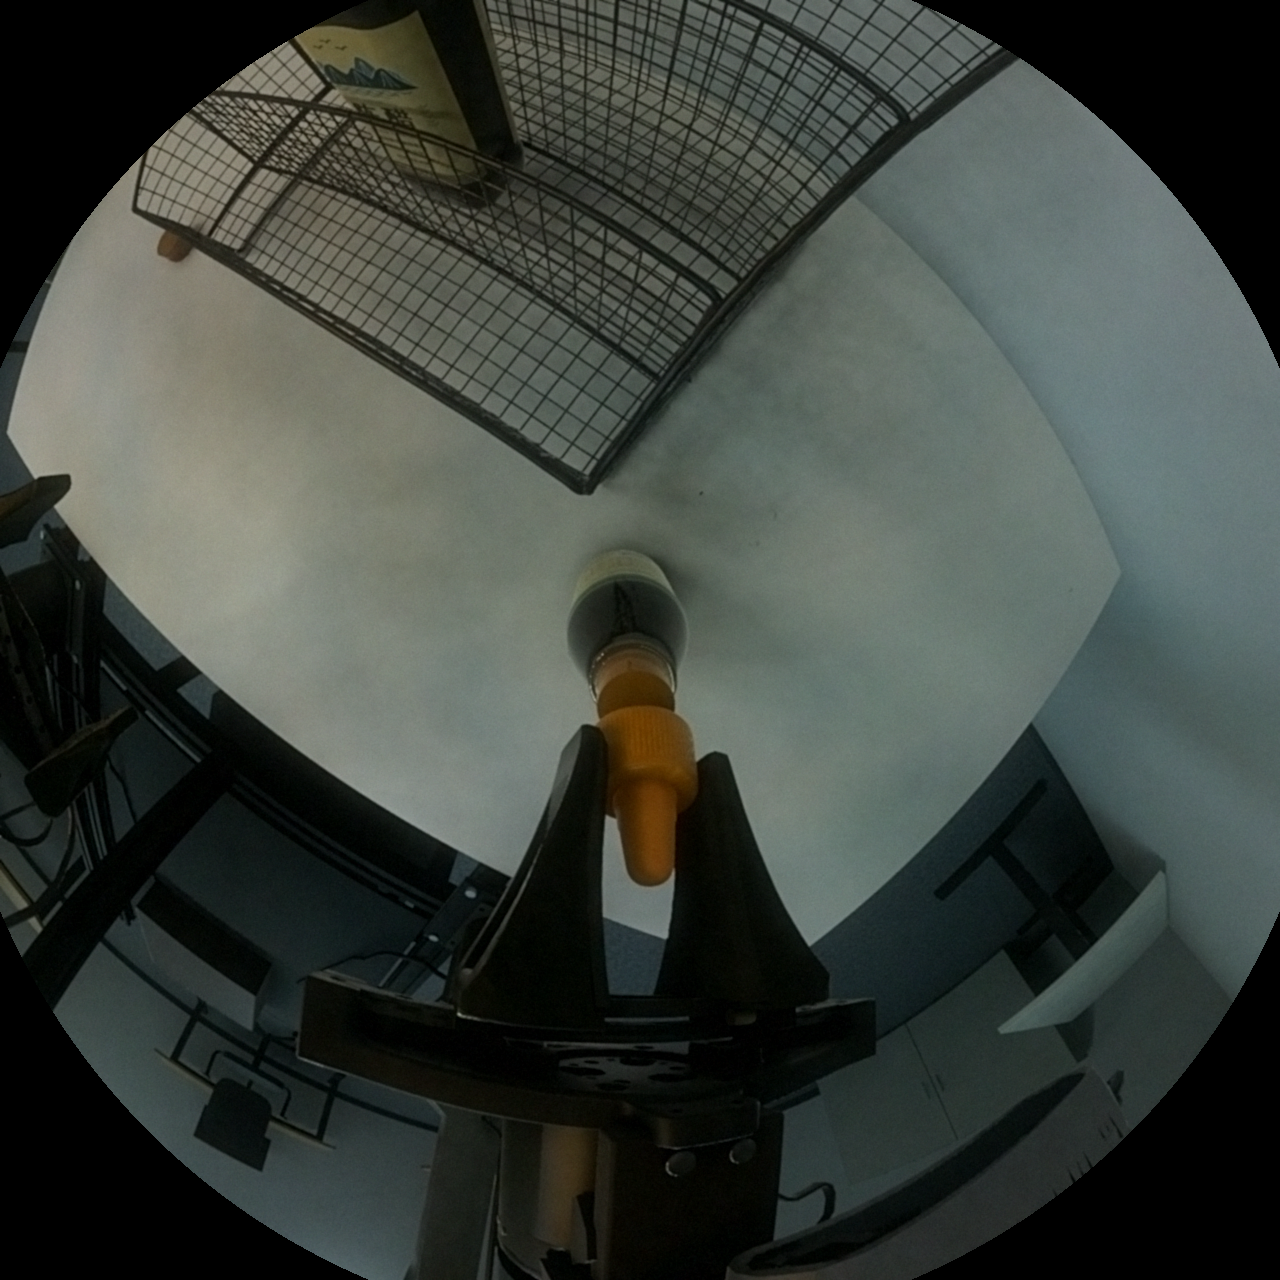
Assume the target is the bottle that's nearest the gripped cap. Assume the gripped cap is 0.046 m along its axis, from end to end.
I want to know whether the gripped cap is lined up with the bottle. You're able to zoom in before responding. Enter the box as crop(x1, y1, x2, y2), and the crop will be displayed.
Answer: crop(440, 570, 830, 960)
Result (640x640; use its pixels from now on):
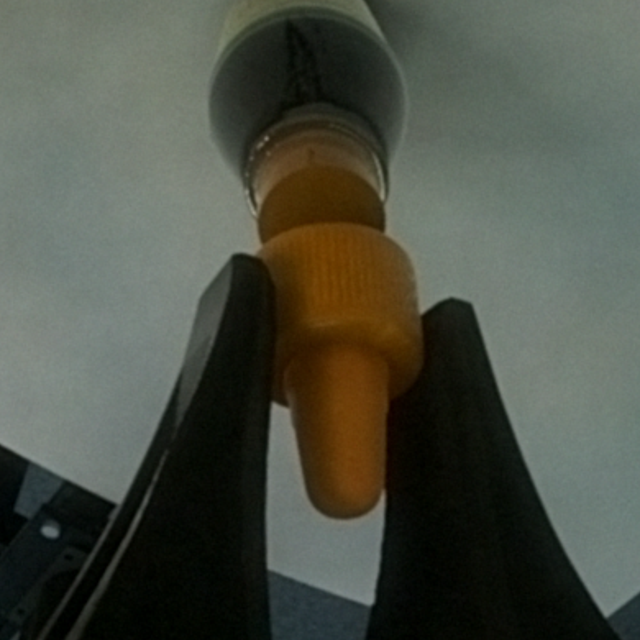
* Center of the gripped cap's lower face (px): (328, 281)
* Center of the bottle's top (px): (322, 225)
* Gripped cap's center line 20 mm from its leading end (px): (335, 372)
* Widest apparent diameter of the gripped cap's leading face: 173 px
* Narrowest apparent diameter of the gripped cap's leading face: 111 px
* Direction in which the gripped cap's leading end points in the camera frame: [-0.06, -0.61, 0.79]
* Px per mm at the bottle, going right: 5.1
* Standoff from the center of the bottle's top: 14 mm
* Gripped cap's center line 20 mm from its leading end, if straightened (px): (337, 346)
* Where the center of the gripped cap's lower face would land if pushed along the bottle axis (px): (324, 245)

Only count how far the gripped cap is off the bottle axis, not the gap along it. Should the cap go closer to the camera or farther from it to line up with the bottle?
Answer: Closer

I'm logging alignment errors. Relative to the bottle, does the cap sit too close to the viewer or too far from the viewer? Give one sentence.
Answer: It sits too far from the viewer.

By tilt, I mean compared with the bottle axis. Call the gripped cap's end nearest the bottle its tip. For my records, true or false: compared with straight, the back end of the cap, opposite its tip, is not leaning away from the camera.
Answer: False

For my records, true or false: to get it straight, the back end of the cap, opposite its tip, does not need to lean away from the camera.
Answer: True

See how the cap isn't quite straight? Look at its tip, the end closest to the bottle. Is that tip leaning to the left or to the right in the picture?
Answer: Right

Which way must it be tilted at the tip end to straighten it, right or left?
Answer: left
